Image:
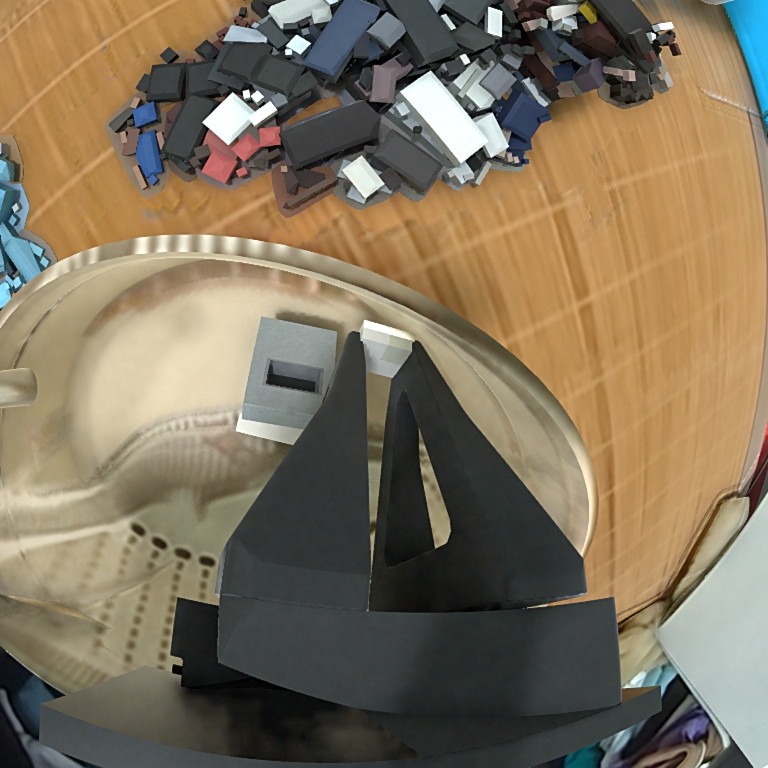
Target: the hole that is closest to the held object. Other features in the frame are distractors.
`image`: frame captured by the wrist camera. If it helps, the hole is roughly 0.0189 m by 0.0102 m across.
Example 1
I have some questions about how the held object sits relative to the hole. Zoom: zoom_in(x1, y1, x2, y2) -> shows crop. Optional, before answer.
zoom_in(190, 260, 420, 490)
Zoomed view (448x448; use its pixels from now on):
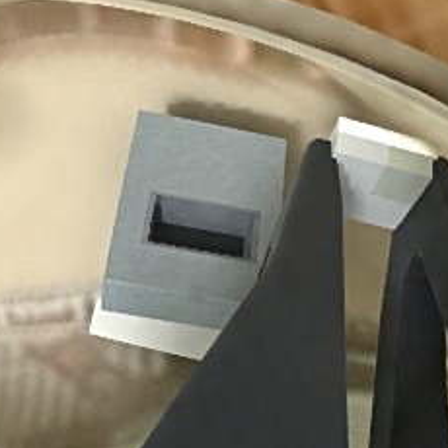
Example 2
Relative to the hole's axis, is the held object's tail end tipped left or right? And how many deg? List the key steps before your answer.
Leading end at [355, 202]
10 mm back along its center line: [376, 167]
If it were straight, that would be at [377, 165]
The difference has a component of 0.4 px left
At about 6.84 px/mm, that's 0.4 / 6.84 = 0.1 mm
Its tail end leans asin(0.1 / 10) = 1° that way, so its leading end points right
Final answer: left, 1 degree
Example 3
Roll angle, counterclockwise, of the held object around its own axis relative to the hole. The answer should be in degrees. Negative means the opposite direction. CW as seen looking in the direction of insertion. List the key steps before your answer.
Across its leading end, its midline runs from [308, 190] to [400, 214]
Matched to the hole, that would run from [308, 193] to [400, 211]
So it's rolled about 4° clockwise
Final answer: -4
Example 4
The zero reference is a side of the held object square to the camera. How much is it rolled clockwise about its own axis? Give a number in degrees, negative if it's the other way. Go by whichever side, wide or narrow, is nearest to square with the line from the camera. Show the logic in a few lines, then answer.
Across its leading end, its midline runs from [308, 190] to [400, 214]
Square to the camera, that would run from [314, 177] to [396, 227]
So it's rolled about 21° counterclockwise
Final answer: -21
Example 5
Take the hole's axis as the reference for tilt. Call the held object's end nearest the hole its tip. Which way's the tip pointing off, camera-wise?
Away from the camera.
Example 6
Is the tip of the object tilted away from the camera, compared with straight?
Yes
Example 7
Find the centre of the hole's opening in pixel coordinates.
[202, 226]
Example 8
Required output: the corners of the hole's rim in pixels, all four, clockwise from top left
[155, 194], [254, 212], [250, 259], [147, 241]
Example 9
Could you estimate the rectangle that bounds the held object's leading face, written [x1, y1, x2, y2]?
[306, 173, 401, 231]
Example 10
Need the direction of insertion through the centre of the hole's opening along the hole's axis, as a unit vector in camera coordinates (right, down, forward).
[-0.35, 0.50, 0.80]
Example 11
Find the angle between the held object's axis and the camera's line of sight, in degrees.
36 degrees
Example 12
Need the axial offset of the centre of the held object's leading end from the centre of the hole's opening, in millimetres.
26.2 mm
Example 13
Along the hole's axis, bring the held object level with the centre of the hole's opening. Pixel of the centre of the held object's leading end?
[308, 279]
